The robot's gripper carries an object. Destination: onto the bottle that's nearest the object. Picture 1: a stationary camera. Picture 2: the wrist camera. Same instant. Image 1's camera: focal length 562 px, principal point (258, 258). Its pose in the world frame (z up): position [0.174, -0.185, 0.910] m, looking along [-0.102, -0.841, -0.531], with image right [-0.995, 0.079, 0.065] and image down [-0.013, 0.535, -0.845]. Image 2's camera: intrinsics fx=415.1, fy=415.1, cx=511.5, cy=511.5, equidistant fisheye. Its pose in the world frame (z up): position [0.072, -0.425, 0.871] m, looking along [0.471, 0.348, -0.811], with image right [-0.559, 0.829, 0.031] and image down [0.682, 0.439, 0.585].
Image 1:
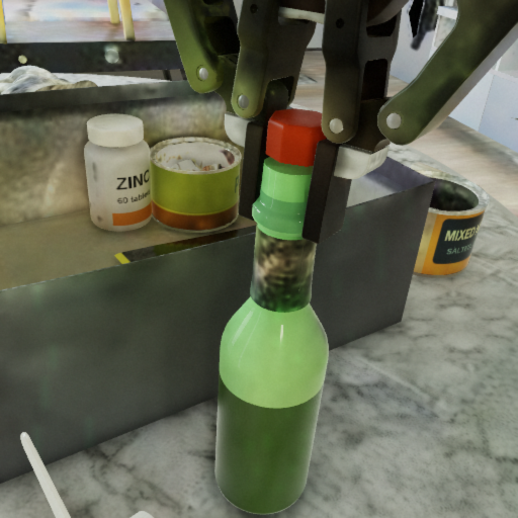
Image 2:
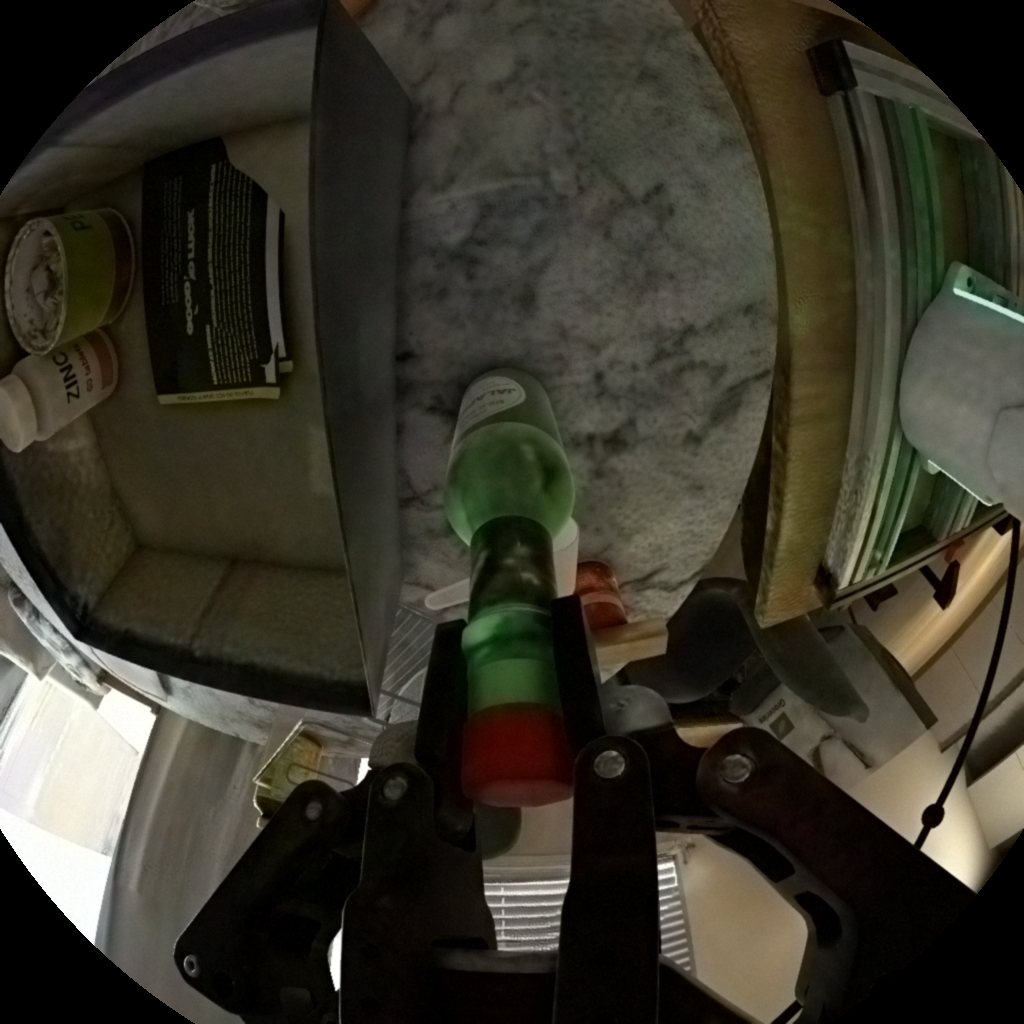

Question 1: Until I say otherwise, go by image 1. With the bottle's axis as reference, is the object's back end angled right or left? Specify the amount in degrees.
0°
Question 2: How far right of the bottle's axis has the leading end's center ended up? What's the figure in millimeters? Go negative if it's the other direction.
1.4
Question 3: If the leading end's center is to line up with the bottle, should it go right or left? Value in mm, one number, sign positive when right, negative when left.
-1.4
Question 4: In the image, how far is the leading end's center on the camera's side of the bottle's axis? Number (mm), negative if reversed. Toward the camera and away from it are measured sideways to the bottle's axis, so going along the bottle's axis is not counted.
-1.1
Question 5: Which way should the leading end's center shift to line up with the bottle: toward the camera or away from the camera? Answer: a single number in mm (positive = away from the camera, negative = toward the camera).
-1.1
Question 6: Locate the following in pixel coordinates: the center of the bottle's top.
(293, 162)
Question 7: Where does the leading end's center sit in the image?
(298, 153)
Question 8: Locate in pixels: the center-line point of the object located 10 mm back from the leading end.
(301, 127)
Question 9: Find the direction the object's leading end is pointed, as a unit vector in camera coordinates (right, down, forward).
[-0.07, 0.85, 0.51]
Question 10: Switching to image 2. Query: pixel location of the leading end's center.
(519, 735)
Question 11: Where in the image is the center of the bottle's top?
(518, 725)
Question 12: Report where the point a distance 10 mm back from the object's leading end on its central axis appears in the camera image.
(521, 778)
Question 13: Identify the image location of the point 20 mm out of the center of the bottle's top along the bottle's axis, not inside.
(522, 812)
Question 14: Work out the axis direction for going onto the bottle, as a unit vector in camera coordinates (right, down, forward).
[-0.03, -0.58, 0.81]
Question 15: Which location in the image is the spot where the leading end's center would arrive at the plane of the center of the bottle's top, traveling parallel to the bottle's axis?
(519, 721)
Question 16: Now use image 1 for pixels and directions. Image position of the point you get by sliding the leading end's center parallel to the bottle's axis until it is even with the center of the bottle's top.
(297, 162)
